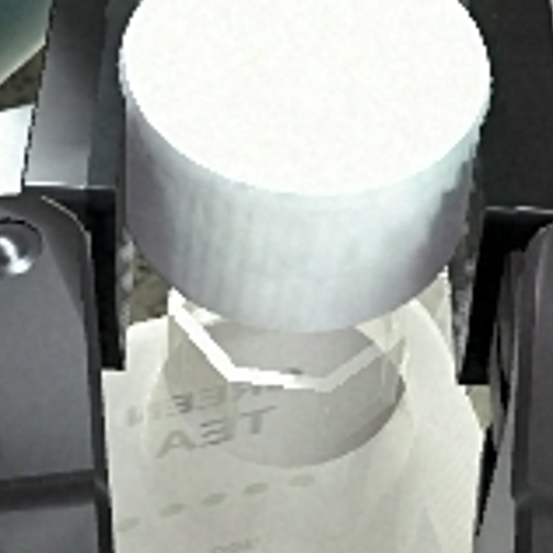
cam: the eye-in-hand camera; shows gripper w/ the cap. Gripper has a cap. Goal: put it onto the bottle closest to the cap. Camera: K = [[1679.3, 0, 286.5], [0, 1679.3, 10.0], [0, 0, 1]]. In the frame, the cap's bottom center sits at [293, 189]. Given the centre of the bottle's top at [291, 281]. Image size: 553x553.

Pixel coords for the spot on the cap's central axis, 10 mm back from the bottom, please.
[301, 110]
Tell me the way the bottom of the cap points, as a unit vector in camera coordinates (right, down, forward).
[-0.06, 0.72, 0.69]
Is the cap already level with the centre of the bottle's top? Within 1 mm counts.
No
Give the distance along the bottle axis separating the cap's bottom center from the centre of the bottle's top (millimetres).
22.6 mm
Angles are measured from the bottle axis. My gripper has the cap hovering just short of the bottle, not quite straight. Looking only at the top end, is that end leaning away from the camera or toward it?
Away from the camera.
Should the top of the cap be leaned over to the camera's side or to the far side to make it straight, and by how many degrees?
To the camera's side, 5 degrees.
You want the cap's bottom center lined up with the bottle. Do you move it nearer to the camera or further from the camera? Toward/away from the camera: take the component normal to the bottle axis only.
Further
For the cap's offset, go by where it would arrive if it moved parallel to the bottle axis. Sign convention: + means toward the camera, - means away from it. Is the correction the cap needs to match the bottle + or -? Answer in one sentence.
The correction is -.
